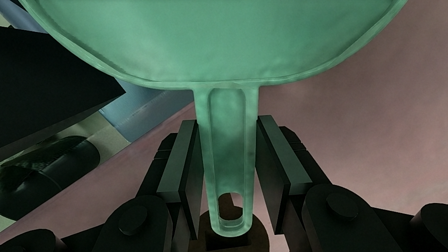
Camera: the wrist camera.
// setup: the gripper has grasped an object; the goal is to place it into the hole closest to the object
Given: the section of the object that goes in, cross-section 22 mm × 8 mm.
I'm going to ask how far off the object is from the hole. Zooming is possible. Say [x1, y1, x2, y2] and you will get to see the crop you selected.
[120, 22, 350, 252]
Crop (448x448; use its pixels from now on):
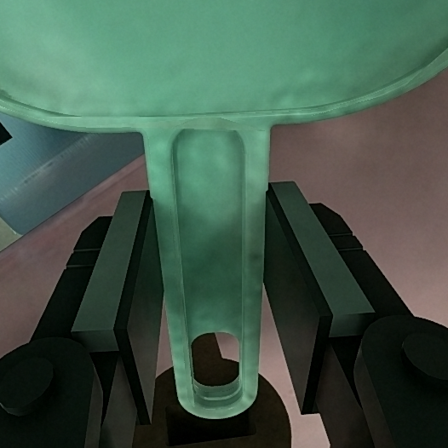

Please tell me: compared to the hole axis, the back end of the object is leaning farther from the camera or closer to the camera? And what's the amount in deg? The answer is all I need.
closer, 1°

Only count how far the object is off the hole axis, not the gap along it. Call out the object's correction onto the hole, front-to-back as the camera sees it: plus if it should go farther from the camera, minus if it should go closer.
+2.2 mm

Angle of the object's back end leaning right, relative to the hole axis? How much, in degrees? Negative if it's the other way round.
0

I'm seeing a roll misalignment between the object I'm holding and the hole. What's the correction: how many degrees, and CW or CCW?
4° CCW
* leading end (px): [217, 407]
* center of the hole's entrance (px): [209, 419]
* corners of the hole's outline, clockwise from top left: [164, 406], [247, 395], [257, 434], [164, 447]
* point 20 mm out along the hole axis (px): [206, 369]

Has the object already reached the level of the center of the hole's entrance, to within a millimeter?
no
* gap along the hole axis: 7.9 mm
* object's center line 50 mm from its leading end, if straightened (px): [212, 253]
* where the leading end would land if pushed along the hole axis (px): [218, 426]
